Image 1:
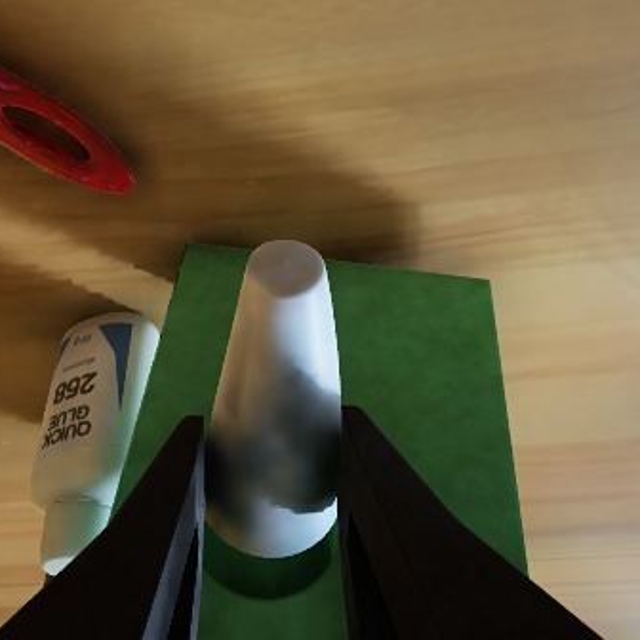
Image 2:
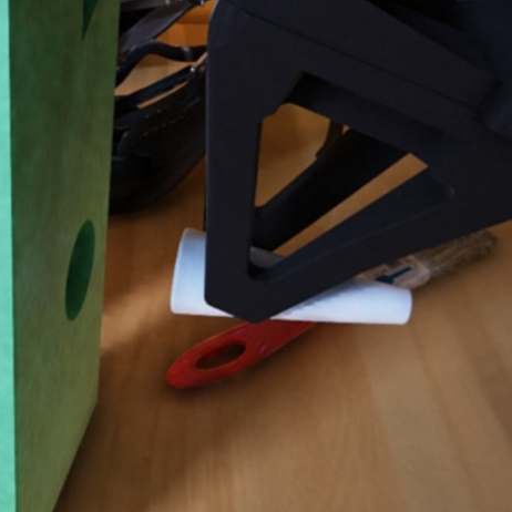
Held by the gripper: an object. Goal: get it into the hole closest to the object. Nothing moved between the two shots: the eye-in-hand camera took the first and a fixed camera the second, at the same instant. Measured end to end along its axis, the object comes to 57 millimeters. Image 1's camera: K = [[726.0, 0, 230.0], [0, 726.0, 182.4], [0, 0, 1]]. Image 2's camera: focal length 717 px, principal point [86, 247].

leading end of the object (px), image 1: [268, 489]
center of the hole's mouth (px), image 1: [263, 522]
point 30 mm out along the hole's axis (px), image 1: [269, 446]
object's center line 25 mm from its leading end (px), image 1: [274, 410]
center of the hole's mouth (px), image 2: [80, 270]
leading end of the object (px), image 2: [178, 269]
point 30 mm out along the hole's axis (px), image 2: [190, 289]
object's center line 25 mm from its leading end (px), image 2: [276, 285]
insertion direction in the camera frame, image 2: [-0.96, -0.16, 0.22]
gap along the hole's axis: 26.4 mm
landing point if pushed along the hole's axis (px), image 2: [80, 253]
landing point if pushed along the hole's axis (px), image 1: [262, 552]

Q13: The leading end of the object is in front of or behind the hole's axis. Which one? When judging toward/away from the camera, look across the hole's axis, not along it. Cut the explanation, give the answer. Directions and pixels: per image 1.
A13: in front

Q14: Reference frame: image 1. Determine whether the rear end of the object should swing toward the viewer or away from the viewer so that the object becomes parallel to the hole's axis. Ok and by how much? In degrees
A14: 0 degrees

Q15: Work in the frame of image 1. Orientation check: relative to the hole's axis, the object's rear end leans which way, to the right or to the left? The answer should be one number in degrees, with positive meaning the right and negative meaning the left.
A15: 0
